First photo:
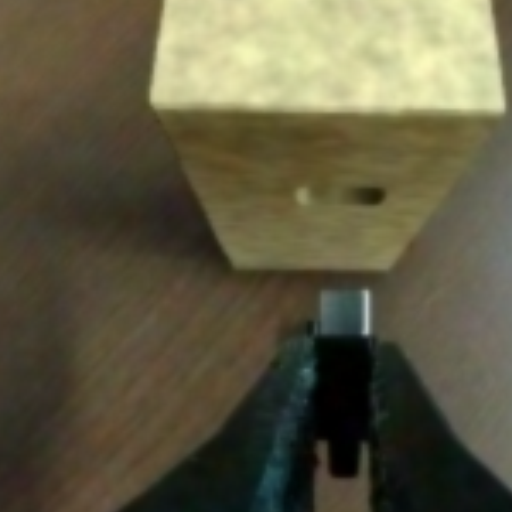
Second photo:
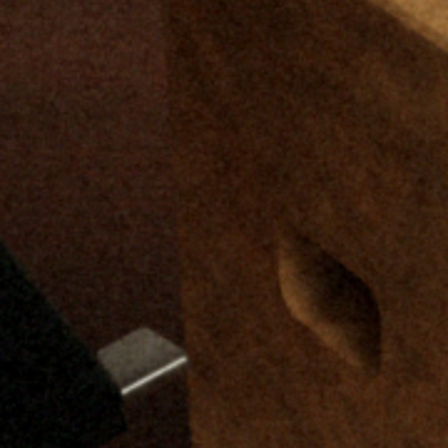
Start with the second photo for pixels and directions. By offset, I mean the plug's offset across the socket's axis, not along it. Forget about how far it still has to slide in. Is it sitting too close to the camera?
Yes
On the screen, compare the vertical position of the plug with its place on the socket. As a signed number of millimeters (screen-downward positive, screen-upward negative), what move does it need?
+2.2 mm
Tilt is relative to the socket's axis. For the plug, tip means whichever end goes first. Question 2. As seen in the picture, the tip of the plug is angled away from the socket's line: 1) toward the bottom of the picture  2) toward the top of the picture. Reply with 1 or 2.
2
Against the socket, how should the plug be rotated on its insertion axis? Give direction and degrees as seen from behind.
Clockwise 15°
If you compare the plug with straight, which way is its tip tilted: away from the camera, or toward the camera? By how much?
Toward the camera, 4 degrees
